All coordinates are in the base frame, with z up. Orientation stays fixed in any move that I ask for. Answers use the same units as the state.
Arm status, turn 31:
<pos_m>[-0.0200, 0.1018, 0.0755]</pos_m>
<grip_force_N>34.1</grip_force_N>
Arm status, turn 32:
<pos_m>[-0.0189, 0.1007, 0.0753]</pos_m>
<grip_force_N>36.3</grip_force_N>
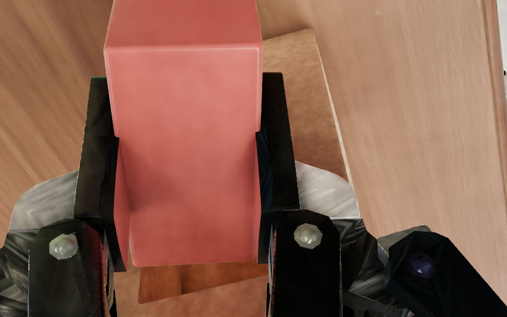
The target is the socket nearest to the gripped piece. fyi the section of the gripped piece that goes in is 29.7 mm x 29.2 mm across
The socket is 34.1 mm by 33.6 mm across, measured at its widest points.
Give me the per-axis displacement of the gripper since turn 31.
[0.0011, -0.0011, -0.0002]
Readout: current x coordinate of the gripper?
-0.0189 m
